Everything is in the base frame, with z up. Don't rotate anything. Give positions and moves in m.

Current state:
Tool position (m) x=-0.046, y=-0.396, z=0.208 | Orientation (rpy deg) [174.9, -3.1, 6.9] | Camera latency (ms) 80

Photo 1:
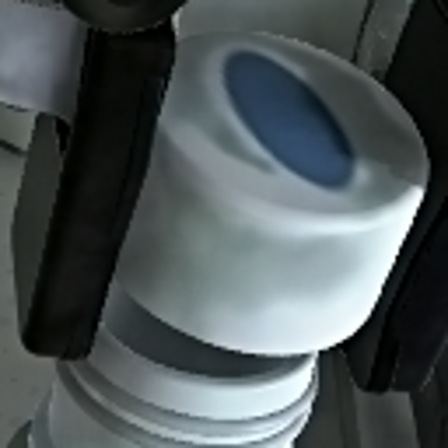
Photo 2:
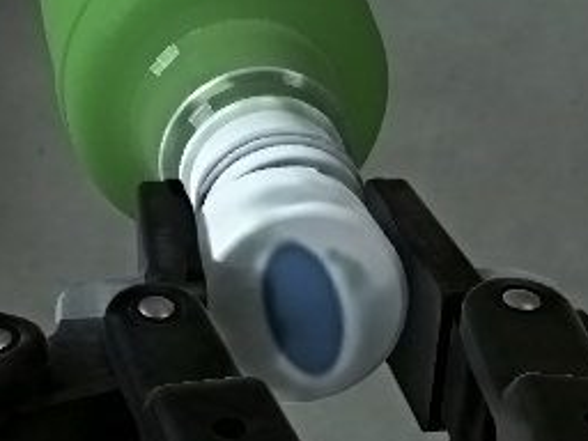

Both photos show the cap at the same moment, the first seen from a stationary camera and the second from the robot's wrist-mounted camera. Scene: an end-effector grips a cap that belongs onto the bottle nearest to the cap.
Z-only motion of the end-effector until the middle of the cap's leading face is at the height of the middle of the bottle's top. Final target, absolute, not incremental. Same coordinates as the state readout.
x=-0.046, y=-0.396, z=0.201
